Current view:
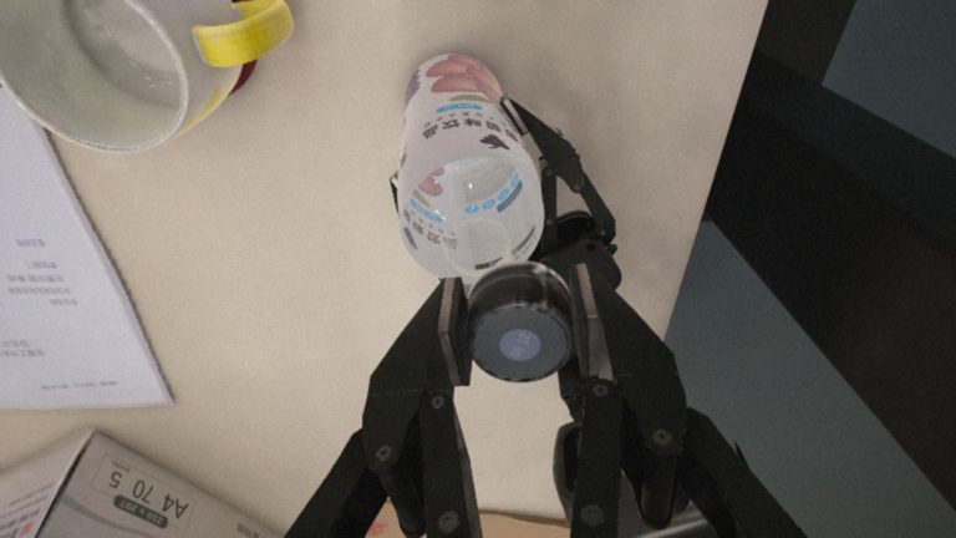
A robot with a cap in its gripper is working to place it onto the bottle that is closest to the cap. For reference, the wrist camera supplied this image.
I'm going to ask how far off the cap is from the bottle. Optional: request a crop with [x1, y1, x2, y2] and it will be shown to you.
[370, 150, 650, 430]
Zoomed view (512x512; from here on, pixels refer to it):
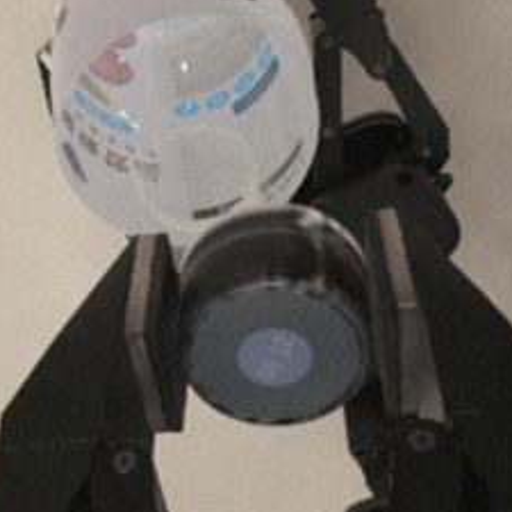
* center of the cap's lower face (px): (273, 281)
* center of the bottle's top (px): (206, 230)
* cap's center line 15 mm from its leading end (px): (275, 336)
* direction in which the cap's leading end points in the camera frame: [0.05, -0.53, 0.85]
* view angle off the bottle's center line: 39 deg
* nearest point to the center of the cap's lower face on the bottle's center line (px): (226, 351)
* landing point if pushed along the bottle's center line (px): (245, 164)

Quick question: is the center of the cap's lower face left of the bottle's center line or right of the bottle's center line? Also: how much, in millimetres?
10.5 mm right

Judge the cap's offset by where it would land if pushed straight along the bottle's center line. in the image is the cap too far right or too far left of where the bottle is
too far right

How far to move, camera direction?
14.7 mm away from the camera.

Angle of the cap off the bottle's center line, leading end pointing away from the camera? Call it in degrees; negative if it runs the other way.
8

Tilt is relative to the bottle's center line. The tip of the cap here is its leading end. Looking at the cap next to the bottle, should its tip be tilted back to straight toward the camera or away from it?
Its tip should be tilted back toward the camera.

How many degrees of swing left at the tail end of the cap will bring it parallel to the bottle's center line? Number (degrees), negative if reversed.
-7
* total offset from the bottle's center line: 18.1 mm
